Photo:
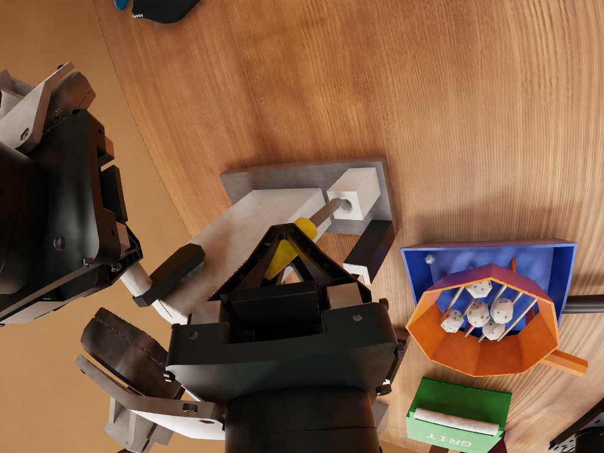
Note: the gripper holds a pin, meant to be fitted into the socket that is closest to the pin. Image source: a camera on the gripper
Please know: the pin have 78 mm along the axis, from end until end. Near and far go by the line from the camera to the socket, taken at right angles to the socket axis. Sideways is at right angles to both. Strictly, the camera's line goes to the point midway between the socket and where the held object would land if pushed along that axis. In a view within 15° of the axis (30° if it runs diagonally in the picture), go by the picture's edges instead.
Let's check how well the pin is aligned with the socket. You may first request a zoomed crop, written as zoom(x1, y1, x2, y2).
zoom(290, 140, 390, 240)
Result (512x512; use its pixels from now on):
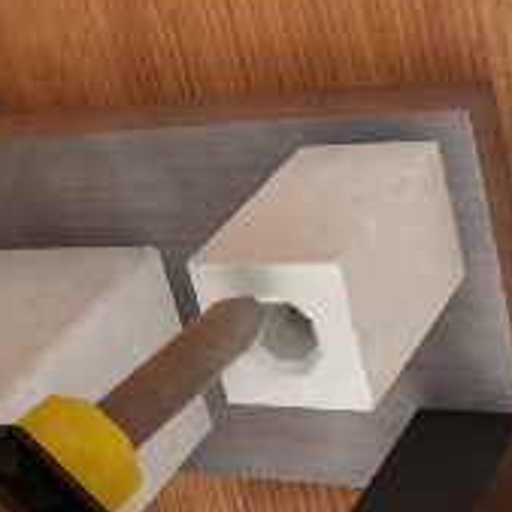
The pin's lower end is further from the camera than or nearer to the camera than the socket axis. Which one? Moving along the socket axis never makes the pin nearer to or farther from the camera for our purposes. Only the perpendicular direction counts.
Nearer
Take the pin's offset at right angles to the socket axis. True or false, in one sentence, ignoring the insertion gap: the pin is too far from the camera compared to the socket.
False, it is not too far from the camera.
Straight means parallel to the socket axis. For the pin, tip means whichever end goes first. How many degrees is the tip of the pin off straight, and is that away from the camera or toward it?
6°, toward the camera
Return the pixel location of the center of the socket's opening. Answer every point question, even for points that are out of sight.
(279, 337)
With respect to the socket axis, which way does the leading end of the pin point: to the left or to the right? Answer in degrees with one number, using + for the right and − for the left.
+6
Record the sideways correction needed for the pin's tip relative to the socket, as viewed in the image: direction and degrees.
Left, 6°
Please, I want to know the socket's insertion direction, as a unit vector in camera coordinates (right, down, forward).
[0.53, -0.56, 0.63]
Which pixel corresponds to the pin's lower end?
(252, 307)
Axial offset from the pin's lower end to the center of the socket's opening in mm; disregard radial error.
1.7 mm
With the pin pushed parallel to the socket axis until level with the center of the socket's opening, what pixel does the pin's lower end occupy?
(257, 301)
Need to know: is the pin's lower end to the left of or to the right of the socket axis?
Left
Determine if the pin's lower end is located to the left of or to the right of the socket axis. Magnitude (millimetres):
Left, 5.5 mm
